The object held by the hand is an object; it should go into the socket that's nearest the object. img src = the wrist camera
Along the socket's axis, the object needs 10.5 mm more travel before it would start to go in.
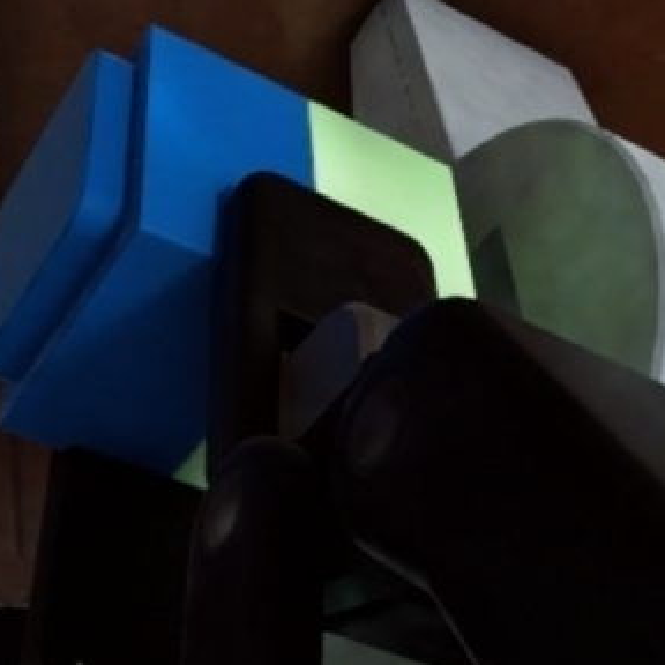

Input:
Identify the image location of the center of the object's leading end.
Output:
(382, 351)

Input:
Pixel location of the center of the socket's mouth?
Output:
(435, 404)

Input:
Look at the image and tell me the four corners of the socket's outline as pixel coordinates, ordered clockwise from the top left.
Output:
(499, 222), (550, 429), (370, 590), (349, 386)

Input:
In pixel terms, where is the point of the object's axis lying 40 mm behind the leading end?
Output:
(59, 218)

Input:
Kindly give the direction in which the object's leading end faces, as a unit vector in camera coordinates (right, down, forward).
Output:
[0.87, 0.34, 0.35]

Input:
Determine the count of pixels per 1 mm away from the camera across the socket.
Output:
4.3

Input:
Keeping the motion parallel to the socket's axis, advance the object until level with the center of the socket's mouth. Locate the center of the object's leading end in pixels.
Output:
(457, 381)

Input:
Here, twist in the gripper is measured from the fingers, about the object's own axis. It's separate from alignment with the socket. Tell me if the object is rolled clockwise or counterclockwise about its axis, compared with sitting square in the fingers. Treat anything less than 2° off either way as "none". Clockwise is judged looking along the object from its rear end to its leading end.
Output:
none

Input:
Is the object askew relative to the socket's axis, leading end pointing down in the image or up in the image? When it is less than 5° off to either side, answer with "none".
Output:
none

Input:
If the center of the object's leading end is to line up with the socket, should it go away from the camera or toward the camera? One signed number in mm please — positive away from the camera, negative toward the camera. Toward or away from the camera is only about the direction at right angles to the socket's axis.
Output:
3

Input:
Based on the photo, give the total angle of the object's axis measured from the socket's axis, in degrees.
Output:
1°
